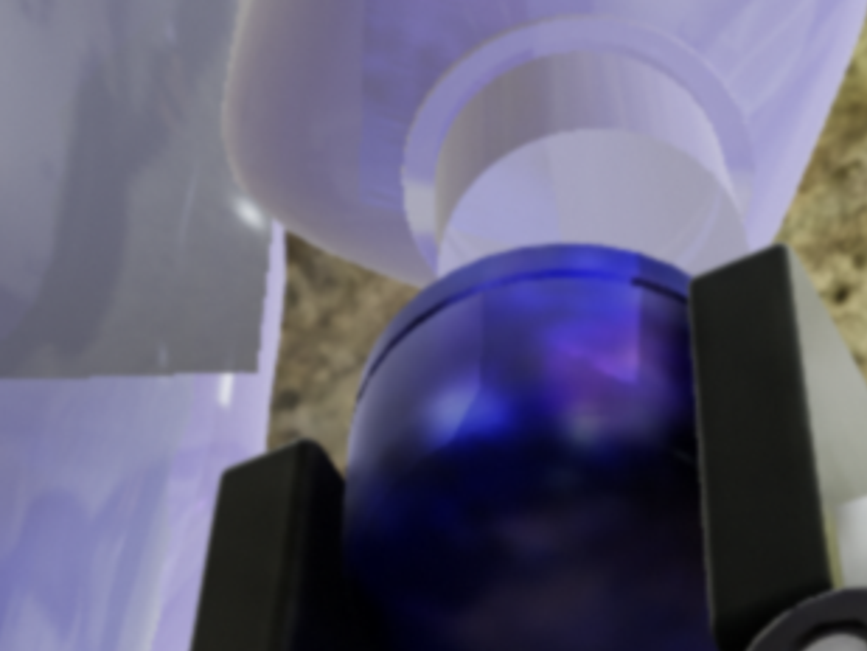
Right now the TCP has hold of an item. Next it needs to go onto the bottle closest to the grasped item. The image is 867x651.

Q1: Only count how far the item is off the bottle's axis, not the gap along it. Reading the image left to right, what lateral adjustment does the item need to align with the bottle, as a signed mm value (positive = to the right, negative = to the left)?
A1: +3.6 mm
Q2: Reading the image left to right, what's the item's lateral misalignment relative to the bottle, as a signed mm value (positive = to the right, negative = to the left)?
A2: -3.6 mm
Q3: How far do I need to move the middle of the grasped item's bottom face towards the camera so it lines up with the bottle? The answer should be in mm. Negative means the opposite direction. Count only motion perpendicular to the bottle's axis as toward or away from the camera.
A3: -3.3
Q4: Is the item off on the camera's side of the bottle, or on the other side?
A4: the camera's side
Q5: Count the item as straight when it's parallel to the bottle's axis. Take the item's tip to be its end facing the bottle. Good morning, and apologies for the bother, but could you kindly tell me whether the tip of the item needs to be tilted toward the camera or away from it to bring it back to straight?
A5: Away
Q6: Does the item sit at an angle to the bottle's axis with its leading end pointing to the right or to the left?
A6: Right
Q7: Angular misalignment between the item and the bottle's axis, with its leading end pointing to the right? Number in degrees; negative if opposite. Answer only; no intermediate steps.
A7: 4.0
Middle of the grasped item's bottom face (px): (568, 423)
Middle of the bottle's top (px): (594, 270)
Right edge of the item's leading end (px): (782, 403)
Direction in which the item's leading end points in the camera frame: [0.02, -0.45, 0.89]
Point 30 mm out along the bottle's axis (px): (625, 469)
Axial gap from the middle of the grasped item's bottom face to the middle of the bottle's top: 28.1 mm
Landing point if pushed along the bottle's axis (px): (546, 242)
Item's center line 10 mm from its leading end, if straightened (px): (577, 501)
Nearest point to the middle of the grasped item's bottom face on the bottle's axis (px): (623, 455)
